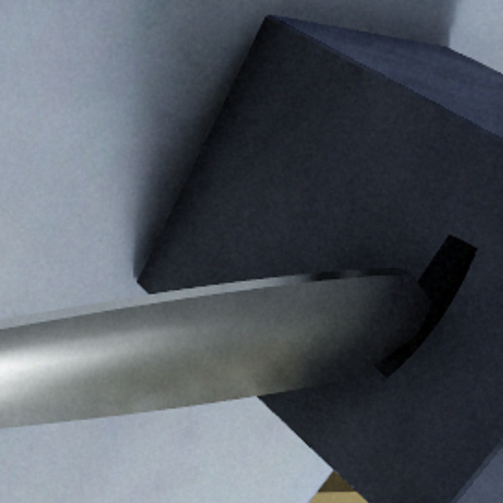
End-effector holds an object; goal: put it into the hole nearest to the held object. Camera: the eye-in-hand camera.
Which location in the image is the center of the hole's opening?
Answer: [421, 310]

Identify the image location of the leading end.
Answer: [415, 320]

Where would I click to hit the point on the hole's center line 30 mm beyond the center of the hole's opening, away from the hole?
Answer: [255, 304]

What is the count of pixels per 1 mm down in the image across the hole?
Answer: 7.6

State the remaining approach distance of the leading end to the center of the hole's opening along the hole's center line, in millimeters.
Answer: 4 mm

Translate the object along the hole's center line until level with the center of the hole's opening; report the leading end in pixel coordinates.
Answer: [434, 320]

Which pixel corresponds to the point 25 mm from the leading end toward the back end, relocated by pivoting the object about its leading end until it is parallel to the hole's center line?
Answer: [275, 315]

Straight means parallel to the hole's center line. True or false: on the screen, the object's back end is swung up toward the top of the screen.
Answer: False

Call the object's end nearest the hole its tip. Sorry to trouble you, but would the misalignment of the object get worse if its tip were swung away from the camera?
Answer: No

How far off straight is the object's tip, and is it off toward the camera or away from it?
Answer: 5°, toward the camera

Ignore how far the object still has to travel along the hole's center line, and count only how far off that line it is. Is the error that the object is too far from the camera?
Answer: No

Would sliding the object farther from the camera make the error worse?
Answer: No
